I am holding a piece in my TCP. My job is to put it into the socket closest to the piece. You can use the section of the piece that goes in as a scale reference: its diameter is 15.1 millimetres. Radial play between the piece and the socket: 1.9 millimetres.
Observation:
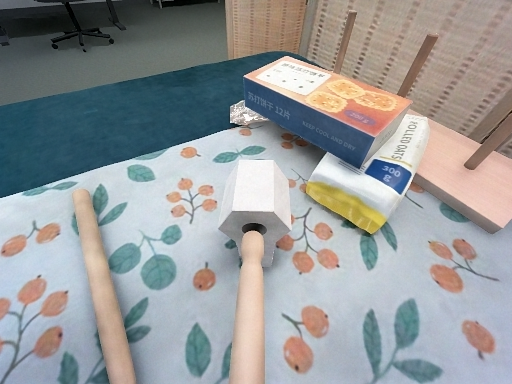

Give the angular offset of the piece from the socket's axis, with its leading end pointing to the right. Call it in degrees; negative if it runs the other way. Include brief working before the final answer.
Leading end at (253, 232)
50 mm back along its center line: (249, 311)
If it were straight, that would be at (248, 311)
The difference has a component of 1.5 px to the right
At about 1.84 px/mm, that's 1.5 / 1.84 = 0.8 mm
Its tail end leans asin(0.8 / 50) = 1° that way, so its leading end points to the left
So: -1

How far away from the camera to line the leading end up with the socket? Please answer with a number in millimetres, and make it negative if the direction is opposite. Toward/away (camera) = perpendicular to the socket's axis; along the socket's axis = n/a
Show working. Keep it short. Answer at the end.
Leading end at (253, 232), socket at (254, 229)
Gap along the axis ≈ 7.7 mm
Pushed straight in, it lands at (253, 222)
Its miss has a component of 7.1 px nearer to the camera
Scale that way ≈ 0.73 px/mm
Offset = 7.1 / 0.73 = 9.7 mm
So: +9.7

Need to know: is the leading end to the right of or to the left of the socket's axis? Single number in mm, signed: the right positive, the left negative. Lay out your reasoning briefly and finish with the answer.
Leading end at (253, 232), socket at (254, 229)
Gap along the axis ≈ 7.7 mm
Pushed straight in, it lands at (253, 222)
Its miss has a component of 0.9 px to the left
Scale that way ≈ 1.37 px/mm
Offset = 0.9 / 1.37 = 0.7 mm
So: -0.7

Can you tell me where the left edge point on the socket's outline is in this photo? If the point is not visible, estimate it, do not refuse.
(241, 229)

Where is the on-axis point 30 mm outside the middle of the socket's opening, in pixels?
(251, 269)

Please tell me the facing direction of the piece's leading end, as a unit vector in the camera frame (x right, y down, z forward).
[0.03, -0.74, 0.67]

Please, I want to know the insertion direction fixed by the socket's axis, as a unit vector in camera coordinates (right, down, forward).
[0.05, -0.76, 0.65]
